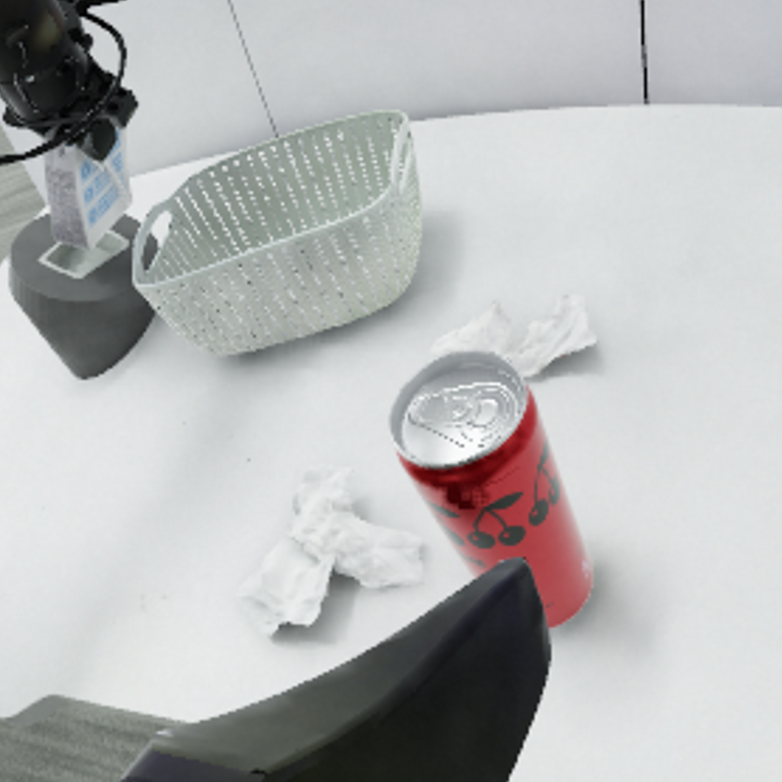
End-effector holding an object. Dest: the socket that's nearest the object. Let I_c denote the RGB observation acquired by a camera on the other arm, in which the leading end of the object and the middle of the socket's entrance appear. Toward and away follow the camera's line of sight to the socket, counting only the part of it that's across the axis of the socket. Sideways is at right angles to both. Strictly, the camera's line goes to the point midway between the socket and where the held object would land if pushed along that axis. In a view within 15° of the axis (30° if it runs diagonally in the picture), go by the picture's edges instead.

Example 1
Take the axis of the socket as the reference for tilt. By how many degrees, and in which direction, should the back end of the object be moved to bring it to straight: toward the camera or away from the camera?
11.6°, away from the camera

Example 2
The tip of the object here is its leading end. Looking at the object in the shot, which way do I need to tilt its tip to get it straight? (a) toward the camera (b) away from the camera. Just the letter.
a

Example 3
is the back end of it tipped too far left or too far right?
left
